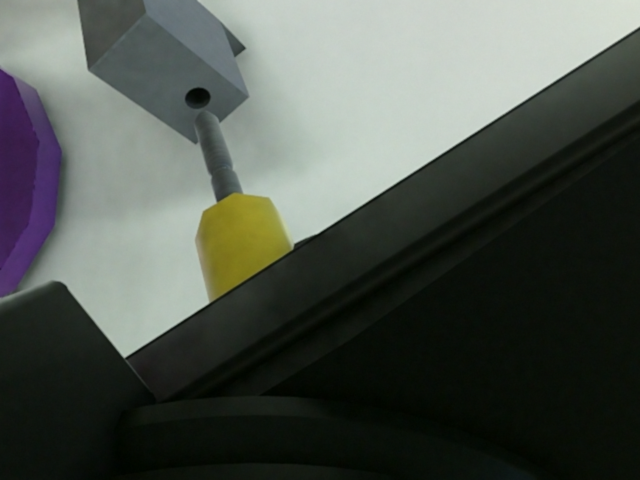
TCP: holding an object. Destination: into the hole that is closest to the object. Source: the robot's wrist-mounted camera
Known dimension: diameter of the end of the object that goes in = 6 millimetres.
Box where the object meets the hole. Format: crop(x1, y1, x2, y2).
crop(40, 0, 310, 270)
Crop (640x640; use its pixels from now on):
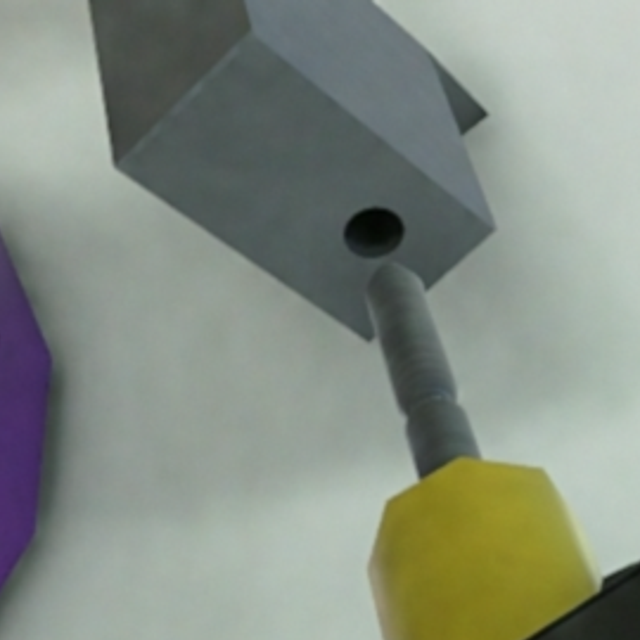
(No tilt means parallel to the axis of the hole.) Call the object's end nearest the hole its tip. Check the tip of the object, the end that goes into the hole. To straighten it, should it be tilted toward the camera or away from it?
Toward the camera
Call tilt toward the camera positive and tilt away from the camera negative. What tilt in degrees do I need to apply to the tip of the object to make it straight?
+9°
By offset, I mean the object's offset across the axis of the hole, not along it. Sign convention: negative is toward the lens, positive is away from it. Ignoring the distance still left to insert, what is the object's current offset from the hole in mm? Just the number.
-8
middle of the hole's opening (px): x=374, y=233
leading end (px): x=388, y=275
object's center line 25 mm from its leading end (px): x=429, y=401
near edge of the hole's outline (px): x=366, y=208
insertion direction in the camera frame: [-0.29, -0.71, 0.65]
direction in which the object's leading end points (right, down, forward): [-0.27, -0.60, 0.75]
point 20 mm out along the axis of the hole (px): x=408, y=341
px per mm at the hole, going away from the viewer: 7.2
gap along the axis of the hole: 18 mm
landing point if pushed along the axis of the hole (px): x=358, y=179
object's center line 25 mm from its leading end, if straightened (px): x=438, y=432
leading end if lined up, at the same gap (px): x=404, y=329
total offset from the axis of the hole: 8 mm
